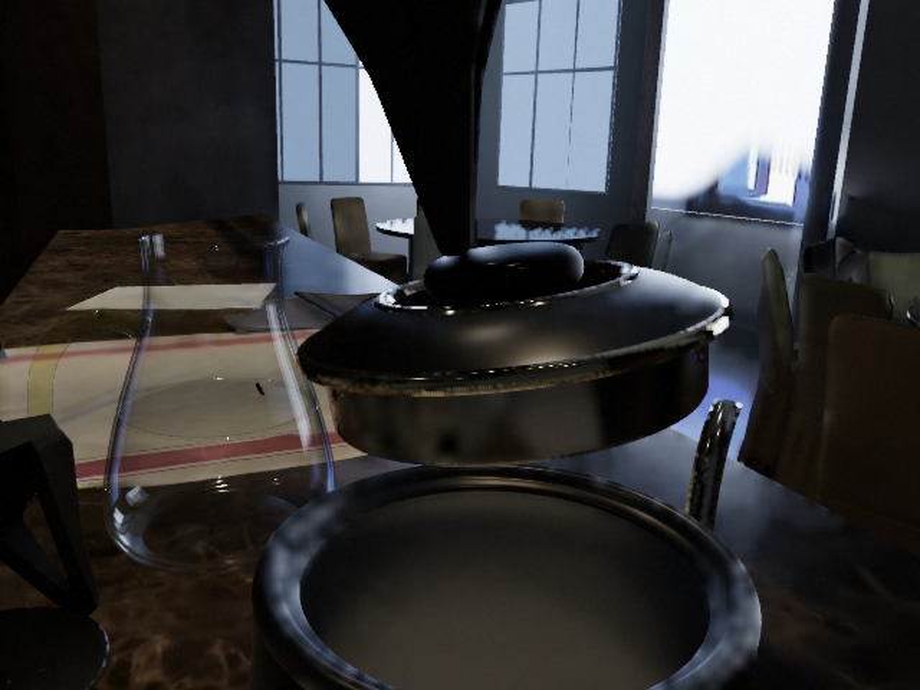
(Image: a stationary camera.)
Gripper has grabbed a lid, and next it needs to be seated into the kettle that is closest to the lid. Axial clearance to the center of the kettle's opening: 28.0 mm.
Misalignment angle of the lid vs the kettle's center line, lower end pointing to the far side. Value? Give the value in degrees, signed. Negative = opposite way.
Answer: 0
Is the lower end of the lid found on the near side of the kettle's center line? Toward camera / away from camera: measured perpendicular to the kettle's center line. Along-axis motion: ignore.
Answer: No
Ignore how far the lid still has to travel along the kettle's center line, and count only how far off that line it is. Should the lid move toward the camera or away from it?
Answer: toward
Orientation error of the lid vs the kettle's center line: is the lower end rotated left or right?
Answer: Right
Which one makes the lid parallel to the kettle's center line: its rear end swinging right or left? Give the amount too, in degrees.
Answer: Right, 9°
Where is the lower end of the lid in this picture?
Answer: [517, 396]
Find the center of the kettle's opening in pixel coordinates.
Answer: [503, 552]
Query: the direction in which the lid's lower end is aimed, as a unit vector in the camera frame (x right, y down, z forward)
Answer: [0.13, 0.97, 0.22]
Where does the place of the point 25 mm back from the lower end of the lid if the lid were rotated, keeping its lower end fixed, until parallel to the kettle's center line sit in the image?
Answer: [523, 266]
